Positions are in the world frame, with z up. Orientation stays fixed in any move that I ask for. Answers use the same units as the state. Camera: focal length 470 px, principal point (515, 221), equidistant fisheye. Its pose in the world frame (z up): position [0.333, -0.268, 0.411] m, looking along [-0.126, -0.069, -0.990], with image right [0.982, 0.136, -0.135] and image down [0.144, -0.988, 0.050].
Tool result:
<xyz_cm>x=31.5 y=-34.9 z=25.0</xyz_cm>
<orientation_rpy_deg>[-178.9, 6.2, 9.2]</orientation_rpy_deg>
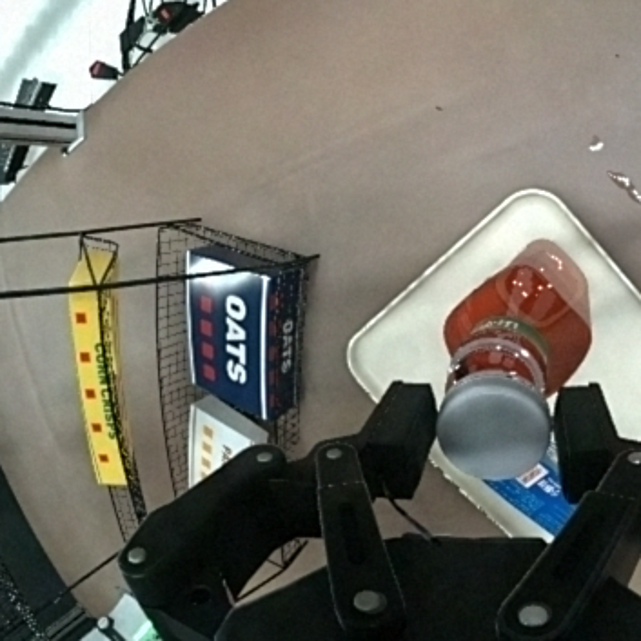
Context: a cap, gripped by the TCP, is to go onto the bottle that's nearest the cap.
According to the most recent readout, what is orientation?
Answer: [-178.9, 6.2, 9.2]

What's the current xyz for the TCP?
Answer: x=31.5 y=-34.9 z=25.0

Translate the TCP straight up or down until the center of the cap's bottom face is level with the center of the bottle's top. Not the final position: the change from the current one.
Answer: x=0.0 y=0.0 z=-1.7
